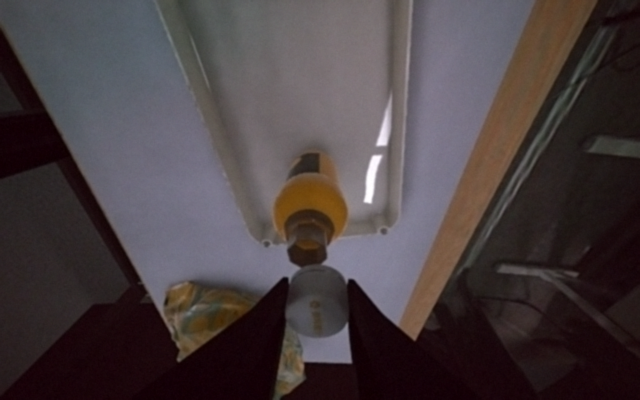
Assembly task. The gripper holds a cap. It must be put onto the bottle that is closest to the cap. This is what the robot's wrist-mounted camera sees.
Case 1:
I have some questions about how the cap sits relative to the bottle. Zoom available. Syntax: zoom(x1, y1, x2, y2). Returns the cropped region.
zoom(260, 210, 400, 350)
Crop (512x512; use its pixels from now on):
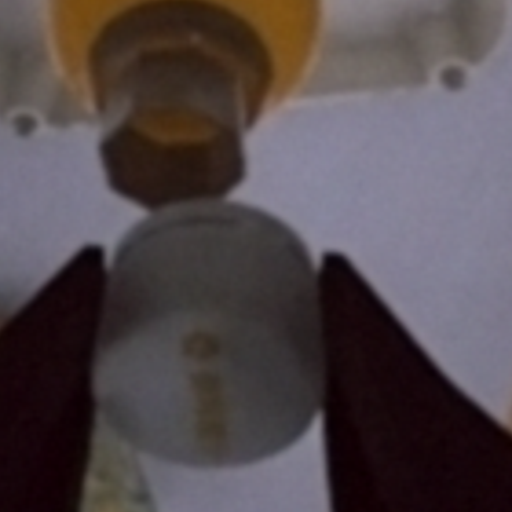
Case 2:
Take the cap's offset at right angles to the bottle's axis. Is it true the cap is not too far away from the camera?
No
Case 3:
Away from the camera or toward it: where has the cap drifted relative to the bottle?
Away from it
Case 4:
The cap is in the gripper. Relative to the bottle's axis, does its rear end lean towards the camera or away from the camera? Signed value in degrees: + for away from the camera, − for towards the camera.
-5
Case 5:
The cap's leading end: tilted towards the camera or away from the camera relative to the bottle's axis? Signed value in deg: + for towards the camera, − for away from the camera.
-5
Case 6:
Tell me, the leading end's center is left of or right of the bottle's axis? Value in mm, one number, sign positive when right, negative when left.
7
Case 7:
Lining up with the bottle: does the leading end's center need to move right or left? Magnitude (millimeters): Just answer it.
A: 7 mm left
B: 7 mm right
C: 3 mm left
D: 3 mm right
A
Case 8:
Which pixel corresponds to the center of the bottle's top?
[173, 163]
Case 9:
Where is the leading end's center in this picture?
[212, 279]
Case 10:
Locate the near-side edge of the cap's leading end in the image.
[217, 197]
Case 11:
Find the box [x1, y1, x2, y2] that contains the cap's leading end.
[108, 197, 317, 351]
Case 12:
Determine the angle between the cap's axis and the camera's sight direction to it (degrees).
47°
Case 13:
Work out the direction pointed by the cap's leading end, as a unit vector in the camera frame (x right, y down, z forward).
[0.02, -0.42, 0.91]
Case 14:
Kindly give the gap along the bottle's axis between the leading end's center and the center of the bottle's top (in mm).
20 mm
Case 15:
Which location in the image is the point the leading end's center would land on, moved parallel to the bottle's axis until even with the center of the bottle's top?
[213, 180]
